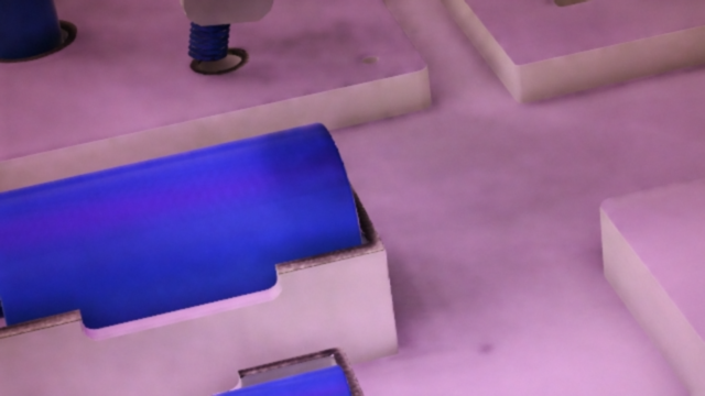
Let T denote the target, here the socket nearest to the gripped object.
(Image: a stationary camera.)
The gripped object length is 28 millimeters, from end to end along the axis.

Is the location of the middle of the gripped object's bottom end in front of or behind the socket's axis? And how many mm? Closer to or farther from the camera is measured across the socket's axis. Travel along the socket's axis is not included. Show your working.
Bottom at (207, 54), socket at (219, 61)
Gap along the axis ≈ 3.6 mm
Pushed straight in, it lands at (210, 69)
Its miss has a component of 7.2 px toward the viewer
Scale that way ≈ 2.0 px/mm
Offset = 7.2 / 2.0 = 3.6 mm
So: In front, 3.6 mm
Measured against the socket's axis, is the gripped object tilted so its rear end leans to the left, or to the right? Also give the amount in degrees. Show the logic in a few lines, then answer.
Bottom at (207, 54)
10 mm back along its center line: (211, 9)
If it were straight, that would be at (200, 10)
The difference has a component of 11.5 px to the right
At about 4.9 px/mm, that's 11.5 / 4.9 = 2.3 mm
Its rear end leans asin(2.3 / 10) = 13° that way, so its bottom points to the left
So: Right, 13°
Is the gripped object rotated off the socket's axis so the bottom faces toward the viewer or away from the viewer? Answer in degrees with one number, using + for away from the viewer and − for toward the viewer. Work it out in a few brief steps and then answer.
Bottom at (207, 54)
10 mm back along its center line: (211, 9)
If it were straight, that would be at (200, 10)
The difference has a component of 0.2 px away from the viewer
At about 1.92 px/mm, that's 0.2 / 1.92 = 0.1 mm
Its rear end leans asin(0.1 / 10) = 1° that way, so its bottom points toward the viewer
So: -1
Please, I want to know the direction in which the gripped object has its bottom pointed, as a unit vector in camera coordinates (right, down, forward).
[-0.11, 0.89, 0.45]
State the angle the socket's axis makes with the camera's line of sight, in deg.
65°
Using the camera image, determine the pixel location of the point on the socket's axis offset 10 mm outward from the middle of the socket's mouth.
(212, 17)
